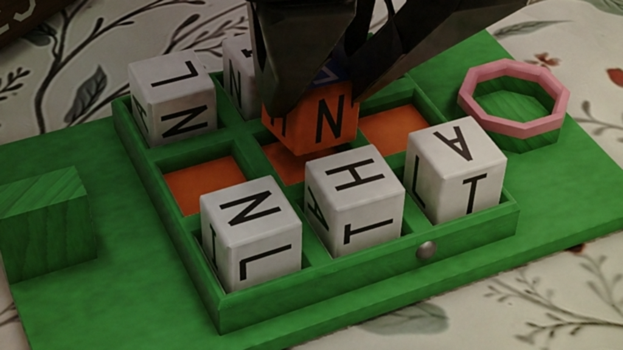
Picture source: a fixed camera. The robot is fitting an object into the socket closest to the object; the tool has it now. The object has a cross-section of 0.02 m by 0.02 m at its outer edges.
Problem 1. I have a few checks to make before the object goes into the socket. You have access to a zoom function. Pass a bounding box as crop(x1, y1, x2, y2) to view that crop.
crop(200, 10, 430, 240)
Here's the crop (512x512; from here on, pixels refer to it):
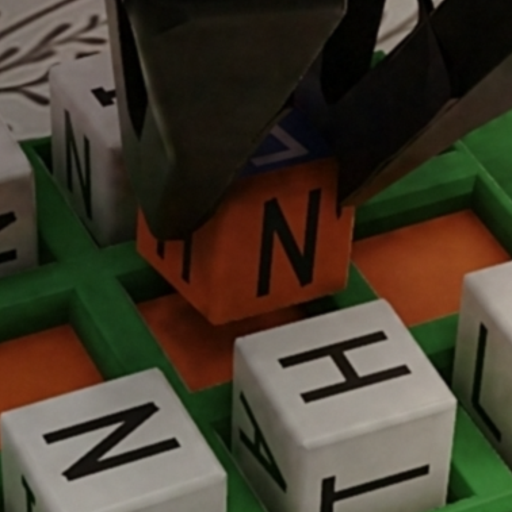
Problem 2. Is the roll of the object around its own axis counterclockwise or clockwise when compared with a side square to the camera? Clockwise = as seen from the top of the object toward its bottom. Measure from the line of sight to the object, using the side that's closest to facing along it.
Counterclockwise
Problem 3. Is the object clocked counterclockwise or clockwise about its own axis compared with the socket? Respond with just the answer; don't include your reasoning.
Counterclockwise
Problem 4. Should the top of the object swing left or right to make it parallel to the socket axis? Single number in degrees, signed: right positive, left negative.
-2.6
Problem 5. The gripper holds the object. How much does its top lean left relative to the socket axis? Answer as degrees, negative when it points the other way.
-2.6
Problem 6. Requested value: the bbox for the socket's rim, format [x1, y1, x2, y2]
[115, 229, 360, 390]
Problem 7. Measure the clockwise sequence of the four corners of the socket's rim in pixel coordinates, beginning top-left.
(115, 275), (280, 229), (360, 339), (189, 390)
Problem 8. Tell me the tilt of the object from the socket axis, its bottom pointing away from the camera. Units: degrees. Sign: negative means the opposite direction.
-9.2
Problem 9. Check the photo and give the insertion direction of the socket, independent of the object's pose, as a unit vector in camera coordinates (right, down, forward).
[-0.02, 0.73, 0.68]
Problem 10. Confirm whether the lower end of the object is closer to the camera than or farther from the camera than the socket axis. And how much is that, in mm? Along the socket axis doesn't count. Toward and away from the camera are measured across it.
0.2 mm closer
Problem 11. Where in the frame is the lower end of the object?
(240, 273)
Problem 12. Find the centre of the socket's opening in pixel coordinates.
(236, 307)
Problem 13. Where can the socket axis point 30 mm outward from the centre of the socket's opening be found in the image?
(241, 119)
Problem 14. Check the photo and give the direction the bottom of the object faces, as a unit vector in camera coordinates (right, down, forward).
[-0.07, 0.83, 0.56]
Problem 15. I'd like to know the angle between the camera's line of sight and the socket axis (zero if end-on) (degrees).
48.4
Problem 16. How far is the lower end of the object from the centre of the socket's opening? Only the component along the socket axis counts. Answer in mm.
5.9 mm
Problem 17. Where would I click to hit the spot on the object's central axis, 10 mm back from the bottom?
(245, 204)
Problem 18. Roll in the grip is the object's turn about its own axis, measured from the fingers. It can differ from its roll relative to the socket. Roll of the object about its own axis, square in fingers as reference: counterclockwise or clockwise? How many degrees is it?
12.8° counterclockwise
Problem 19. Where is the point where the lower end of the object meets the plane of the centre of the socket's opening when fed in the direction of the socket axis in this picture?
(239, 308)
